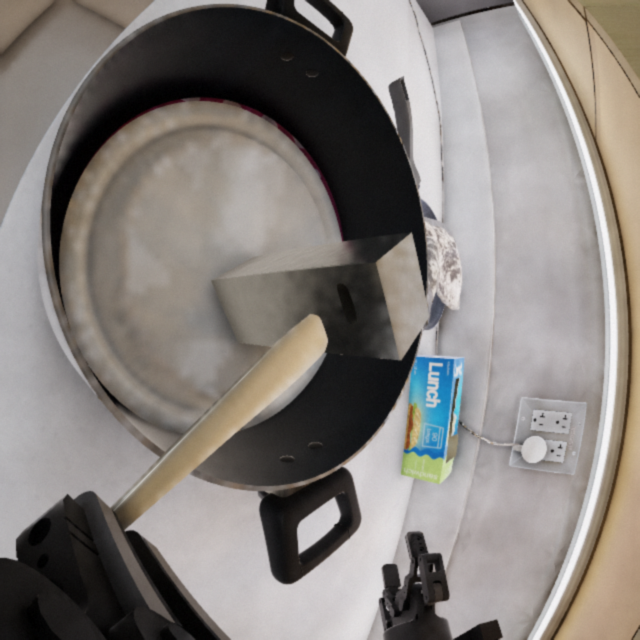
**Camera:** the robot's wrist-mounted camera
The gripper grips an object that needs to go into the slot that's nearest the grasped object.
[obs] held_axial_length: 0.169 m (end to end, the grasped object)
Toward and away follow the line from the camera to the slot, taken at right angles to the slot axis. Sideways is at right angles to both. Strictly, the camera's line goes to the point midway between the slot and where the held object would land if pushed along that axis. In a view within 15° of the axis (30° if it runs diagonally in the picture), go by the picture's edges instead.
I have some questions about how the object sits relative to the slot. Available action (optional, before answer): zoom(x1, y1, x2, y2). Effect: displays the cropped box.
zoom(230, 190, 470, 430)
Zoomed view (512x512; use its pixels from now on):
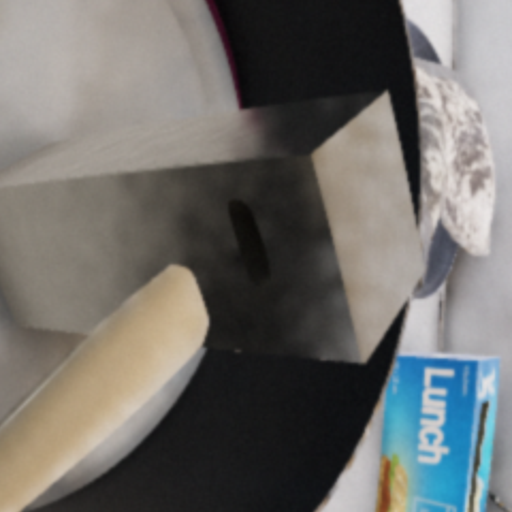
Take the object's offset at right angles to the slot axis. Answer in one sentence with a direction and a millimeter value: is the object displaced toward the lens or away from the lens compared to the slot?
It is displaced 5.7 mm toward the lens.
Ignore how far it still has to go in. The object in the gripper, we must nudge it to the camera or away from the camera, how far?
Away from the camera, 5.7 mm.
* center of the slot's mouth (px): [250, 244]
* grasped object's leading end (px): [197, 297]
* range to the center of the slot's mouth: 12.7 cm
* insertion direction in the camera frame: [0.56, -0.49, 0.66]
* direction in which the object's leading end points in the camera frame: [0.55, -0.50, 0.66]
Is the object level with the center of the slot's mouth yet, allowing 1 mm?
no
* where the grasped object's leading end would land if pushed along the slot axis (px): [269, 230]
